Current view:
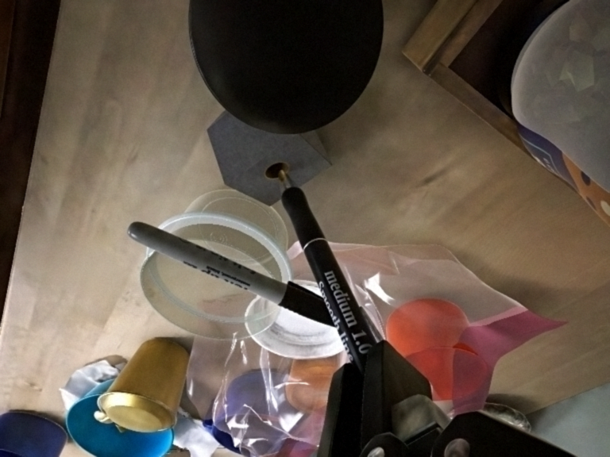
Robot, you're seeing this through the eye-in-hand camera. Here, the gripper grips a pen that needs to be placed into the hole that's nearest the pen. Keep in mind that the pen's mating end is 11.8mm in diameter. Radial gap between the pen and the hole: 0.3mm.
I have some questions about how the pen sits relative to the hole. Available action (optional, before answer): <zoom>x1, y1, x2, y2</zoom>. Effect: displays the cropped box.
<zoom>240, 160, 340, 260</zoom>
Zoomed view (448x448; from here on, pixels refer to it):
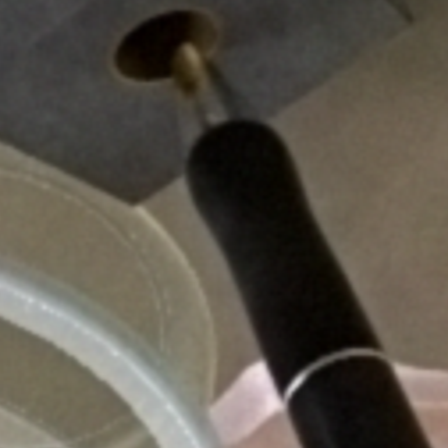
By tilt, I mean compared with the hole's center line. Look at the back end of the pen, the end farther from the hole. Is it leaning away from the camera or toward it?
Toward it
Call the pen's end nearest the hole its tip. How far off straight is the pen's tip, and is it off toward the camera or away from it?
15°, away from the camera
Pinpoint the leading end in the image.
[184, 52]
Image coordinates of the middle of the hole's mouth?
[166, 46]
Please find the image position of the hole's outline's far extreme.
[178, 74]
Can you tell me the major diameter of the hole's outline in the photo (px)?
108 px
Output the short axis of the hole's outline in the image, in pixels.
62 px
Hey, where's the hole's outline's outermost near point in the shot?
[153, 17]
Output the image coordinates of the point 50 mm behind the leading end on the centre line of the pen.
[331, 372]
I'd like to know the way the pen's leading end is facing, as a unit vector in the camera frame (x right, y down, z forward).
[-0.32, -0.71, 0.62]
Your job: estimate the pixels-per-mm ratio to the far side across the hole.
5.0
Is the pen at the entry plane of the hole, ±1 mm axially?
Yes
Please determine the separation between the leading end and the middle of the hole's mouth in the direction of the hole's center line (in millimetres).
0.4 mm
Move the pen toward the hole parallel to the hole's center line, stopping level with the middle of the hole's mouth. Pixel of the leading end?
[183, 49]
